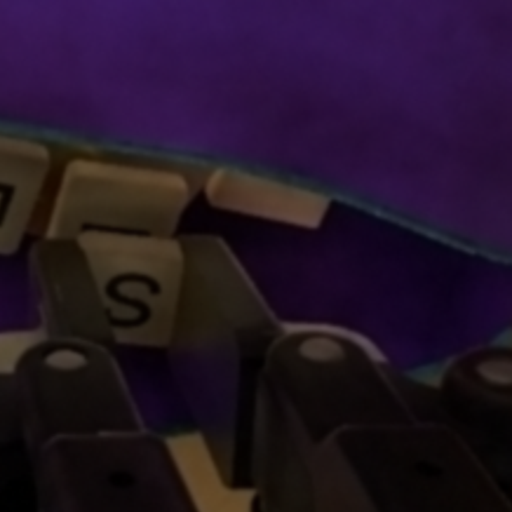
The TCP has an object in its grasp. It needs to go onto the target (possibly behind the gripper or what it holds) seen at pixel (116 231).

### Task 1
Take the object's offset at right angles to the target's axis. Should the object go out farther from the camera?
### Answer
No

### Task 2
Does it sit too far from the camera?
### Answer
Yes.

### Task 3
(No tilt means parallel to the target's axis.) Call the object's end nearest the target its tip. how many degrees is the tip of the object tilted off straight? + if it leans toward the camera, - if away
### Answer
+3°
